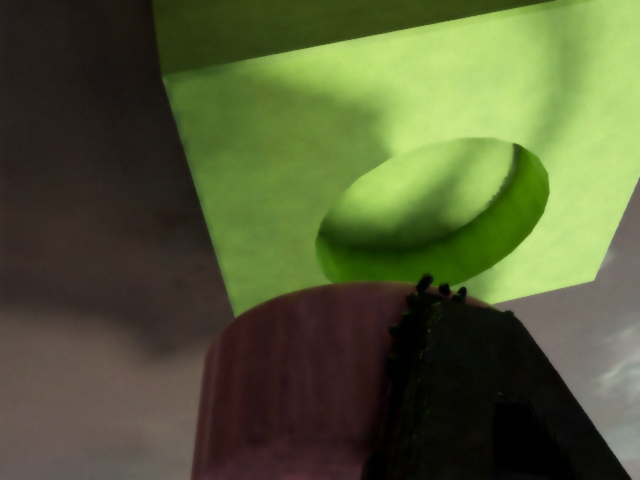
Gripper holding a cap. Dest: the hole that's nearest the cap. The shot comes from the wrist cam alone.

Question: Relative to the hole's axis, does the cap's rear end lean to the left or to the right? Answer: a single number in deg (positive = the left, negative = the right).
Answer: +12
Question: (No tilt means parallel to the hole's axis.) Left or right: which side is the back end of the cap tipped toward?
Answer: Left
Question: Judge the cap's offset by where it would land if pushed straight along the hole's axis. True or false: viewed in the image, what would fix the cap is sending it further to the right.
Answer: True
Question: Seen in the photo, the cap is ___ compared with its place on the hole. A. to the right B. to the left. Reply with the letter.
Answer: B
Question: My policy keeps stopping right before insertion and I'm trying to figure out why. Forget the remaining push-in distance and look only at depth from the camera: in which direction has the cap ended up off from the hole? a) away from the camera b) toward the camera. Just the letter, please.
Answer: b
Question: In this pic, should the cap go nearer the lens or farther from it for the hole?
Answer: Farther
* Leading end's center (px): [366, 361]
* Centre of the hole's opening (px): [433, 228]
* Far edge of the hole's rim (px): [448, 287]
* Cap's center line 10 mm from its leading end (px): [369, 418]
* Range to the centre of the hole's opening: 16.0 cm
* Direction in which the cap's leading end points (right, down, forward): [0.00, -0.80, 0.60]
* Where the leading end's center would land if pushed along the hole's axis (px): [316, 192]
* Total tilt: 13°
